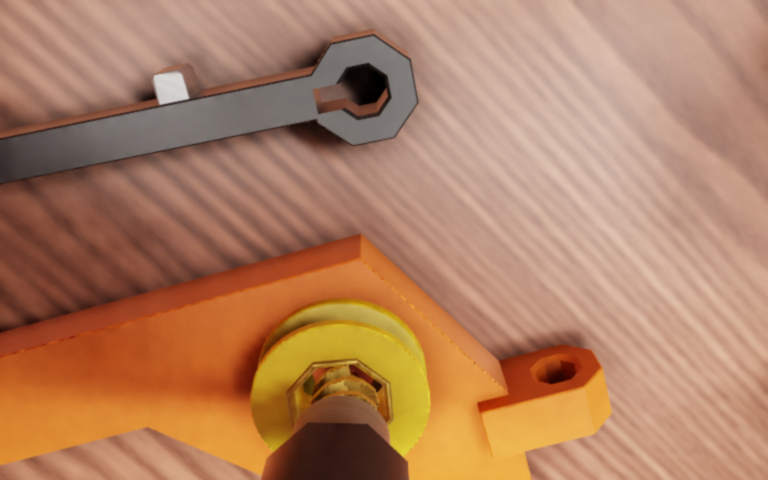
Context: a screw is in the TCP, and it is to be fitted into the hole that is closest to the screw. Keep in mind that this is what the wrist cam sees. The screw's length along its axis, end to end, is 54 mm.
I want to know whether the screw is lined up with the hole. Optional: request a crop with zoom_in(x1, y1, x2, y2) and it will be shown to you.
zoom_in(230, 210, 500, 480)
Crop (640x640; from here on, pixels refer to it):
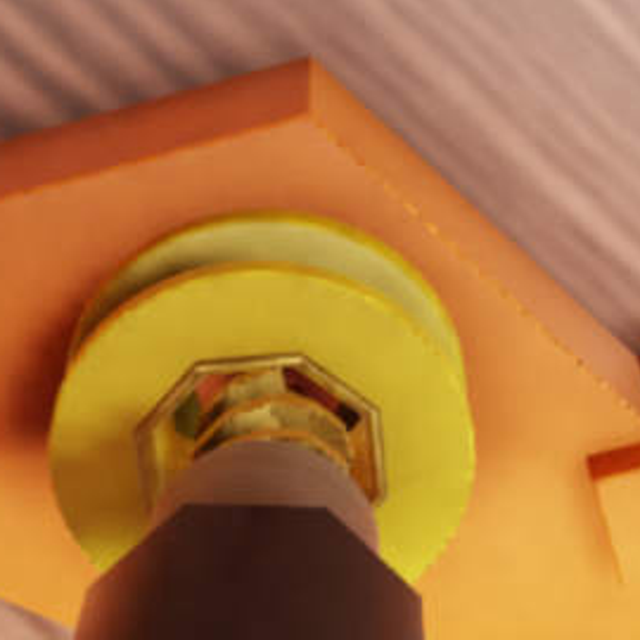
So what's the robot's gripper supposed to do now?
Swing the screw's rear end 4.3° away from the camera, pivoting on its leading end. Move the screw 4 mm away from the camera. Then guide it straight in.
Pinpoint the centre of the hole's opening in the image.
(261, 466)
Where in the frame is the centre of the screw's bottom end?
(273, 433)
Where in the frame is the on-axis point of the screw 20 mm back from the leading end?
(260, 579)
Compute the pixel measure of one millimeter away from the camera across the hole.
10.8
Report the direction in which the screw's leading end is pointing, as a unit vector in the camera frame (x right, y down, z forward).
[-0.01, -0.28, 0.96]
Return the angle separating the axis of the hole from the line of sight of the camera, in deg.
33.7°
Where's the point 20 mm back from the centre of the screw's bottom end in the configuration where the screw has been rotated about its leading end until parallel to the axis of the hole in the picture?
(264, 598)
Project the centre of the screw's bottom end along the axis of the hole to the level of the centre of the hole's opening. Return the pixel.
(274, 419)
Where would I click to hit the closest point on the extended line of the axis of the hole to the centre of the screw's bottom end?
(260, 481)
